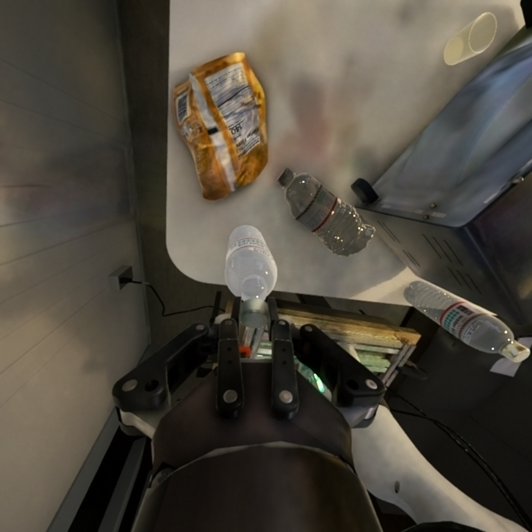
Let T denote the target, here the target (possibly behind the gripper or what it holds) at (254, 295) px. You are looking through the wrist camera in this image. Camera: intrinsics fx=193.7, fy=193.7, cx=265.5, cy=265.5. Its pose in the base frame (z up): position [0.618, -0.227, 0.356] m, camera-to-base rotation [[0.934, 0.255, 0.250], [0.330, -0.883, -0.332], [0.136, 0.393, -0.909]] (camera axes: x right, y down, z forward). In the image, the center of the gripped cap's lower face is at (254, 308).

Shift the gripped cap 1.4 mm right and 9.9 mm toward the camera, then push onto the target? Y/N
No. Swing the gripped cap's back end 8° right and 14° toward the camera, pivoting on its leading end. Then make that move, and slide it straight on.
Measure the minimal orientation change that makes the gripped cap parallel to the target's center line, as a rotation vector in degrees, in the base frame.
[-16, 1, 0]
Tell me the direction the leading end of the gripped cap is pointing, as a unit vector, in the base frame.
[0.02, 0.28, -0.96]
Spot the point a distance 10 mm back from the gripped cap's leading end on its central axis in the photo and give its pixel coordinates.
(254, 316)
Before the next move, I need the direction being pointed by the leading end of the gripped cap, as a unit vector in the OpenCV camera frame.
[-0.02, -0.62, 0.79]
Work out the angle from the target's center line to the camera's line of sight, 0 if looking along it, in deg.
32°
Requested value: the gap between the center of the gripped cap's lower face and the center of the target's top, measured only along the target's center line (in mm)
6.8 mm
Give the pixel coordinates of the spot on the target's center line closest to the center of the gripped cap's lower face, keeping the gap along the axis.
(254, 299)
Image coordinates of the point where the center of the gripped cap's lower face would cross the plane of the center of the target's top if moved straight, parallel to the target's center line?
(254, 304)
